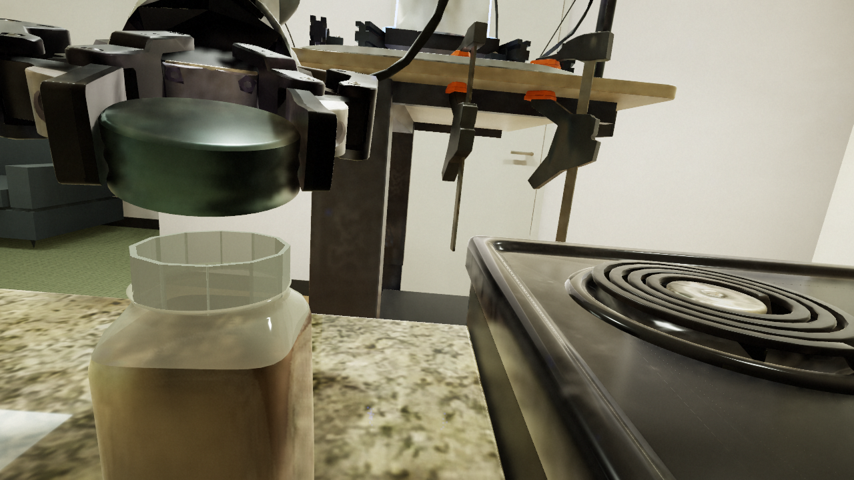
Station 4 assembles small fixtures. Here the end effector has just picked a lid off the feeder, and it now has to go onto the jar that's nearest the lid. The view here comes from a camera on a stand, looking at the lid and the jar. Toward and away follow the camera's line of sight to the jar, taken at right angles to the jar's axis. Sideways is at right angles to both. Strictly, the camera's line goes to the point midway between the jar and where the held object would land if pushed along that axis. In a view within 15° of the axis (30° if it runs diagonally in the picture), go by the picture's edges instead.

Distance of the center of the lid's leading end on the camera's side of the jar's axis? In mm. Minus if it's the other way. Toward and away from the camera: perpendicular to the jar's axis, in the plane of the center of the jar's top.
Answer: 0.2
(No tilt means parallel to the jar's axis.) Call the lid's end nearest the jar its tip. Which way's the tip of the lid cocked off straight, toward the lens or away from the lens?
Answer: Away
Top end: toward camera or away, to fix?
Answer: away
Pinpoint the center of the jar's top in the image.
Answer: (215, 245)
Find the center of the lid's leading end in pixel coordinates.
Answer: (212, 180)
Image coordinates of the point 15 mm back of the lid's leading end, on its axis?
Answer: (210, 123)
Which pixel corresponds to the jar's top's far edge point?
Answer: (214, 230)
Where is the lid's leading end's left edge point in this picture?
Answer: (106, 177)
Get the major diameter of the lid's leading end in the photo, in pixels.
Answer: 192 px
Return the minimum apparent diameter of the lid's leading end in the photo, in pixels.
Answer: 65 px
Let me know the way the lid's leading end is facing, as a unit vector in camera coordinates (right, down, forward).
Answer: [-0.19, 0.88, 0.44]
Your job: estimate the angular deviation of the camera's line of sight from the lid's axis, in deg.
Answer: 69°
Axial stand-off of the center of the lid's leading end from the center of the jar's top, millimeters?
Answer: 17.8 mm
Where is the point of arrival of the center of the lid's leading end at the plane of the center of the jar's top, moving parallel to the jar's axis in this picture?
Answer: (214, 245)
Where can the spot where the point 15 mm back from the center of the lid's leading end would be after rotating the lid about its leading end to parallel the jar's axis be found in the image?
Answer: (211, 121)
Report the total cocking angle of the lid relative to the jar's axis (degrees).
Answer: 15°
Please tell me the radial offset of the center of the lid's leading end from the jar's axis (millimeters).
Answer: 0.3 mm
